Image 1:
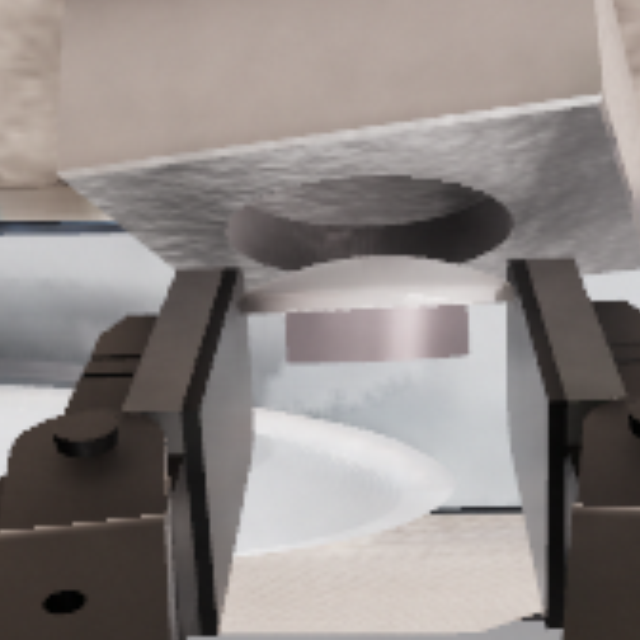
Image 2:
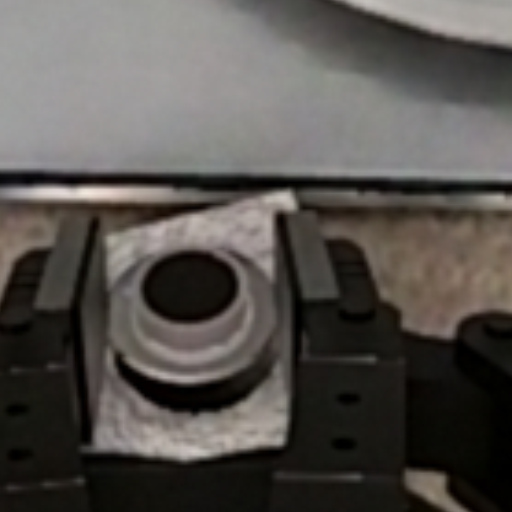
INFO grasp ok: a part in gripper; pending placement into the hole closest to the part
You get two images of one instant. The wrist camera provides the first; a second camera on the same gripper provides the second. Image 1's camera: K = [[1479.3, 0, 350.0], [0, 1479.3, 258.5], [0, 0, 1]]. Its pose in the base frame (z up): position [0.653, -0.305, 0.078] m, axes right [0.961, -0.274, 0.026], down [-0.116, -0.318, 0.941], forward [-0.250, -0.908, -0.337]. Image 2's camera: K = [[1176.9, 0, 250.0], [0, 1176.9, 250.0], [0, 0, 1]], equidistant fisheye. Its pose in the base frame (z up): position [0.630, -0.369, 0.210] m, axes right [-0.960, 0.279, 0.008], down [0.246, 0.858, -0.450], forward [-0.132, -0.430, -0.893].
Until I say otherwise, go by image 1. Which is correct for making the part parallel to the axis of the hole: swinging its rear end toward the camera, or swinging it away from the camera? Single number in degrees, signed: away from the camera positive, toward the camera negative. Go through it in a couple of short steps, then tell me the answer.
If it were straight, the part would be seen about 70° from end-on
It's seen about 88° from end-on
Its rear end leans 88 - 70 = 18° away from the camera, so its leading end points toward the camera
=> -18
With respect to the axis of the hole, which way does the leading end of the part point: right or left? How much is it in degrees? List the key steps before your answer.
Leading end at (373, 256)
10 mm back along its center line: (378, 351)
If it were straight, that would be at (376, 347)
The difference has a component of 1.3 px right
At about 9.63 px/mm, that's 1.3 / 9.63 = 0.1 mm
Its rear end leans asin(0.1 / 10) = 1° that way, so its leading end points left
=> 1° left
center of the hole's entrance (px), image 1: (369, 231)
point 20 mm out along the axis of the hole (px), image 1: (375, 415)
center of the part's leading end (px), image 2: (193, 328)
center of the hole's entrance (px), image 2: (195, 331)
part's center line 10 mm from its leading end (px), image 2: (190, 288)
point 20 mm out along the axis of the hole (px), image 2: (191, 282)
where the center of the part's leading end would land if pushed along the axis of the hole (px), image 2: (193, 334)
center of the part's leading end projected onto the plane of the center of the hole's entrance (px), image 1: (372, 229)
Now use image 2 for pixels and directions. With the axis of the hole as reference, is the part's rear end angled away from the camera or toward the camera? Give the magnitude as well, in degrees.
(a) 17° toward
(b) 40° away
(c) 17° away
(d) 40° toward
c
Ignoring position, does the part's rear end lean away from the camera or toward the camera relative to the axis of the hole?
away
